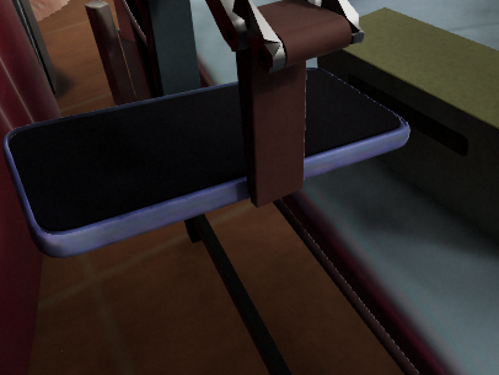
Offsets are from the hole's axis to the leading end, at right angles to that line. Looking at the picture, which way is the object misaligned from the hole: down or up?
Up
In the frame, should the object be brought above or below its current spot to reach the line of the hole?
Below
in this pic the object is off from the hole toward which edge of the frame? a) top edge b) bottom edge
a
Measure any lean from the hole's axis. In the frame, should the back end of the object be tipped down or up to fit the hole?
down
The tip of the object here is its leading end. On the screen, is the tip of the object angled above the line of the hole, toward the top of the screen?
No
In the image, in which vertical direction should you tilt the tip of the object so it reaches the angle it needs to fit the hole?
Up
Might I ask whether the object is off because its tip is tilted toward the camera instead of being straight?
No
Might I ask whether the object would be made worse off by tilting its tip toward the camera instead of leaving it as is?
No
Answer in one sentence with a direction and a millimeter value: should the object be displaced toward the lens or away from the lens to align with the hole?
It should be displaced 11 mm toward the lens.
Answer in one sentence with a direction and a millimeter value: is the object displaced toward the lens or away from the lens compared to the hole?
It is displaced 11 mm away from the lens.
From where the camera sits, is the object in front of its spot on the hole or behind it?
behind
